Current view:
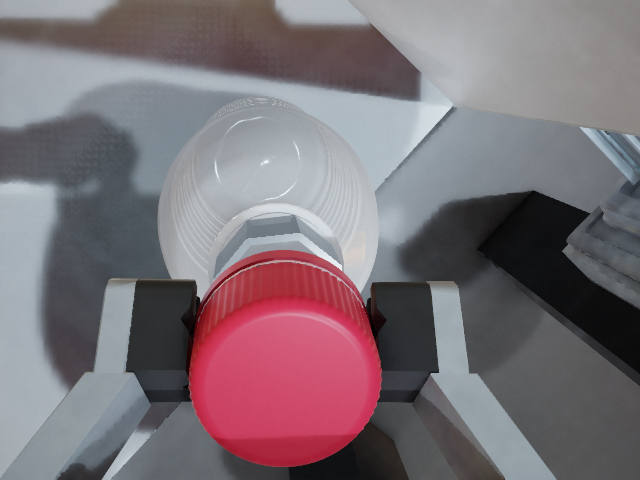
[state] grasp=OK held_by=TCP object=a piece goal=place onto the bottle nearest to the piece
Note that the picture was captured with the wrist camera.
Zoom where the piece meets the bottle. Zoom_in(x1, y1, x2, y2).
zoom_in(130, 190, 420, 480)
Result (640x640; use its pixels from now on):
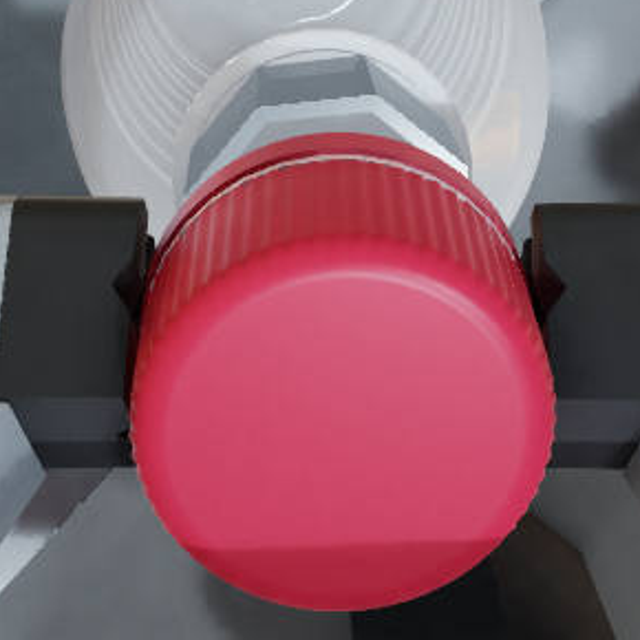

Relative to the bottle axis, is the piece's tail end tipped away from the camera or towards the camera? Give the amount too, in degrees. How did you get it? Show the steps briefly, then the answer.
If it were straight, the piece would be seen about 20° from end-on
It's seen about 25° from end-on
Its tail end leans 25 - 20 = 5° away from the camera, so its leading end points towards the camera
Answer: Away, 5 degrees

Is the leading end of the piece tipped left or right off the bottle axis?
Right

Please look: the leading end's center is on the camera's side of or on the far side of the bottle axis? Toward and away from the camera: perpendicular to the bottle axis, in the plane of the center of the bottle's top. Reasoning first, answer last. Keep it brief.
Leading end at [336, 309], bottle at [332, 237]
Gap along the axis ≈ 6.1 mm
Pushed straight on, it lands at [333, 285]
Its miss has a component of 47.4 px away from the camera
Scale that way ≈ 10.99 px/mm
Offset = 47.4 / 10.99 = 4.3 mm
Answer: Far side

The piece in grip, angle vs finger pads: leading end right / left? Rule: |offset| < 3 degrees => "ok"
ok
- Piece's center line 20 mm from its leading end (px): [345, 430]
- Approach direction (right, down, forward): [-0.10, -0.22, 0.97]
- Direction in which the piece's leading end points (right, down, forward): [-0.08, -0.31, 0.95]
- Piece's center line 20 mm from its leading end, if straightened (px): [349, 406]
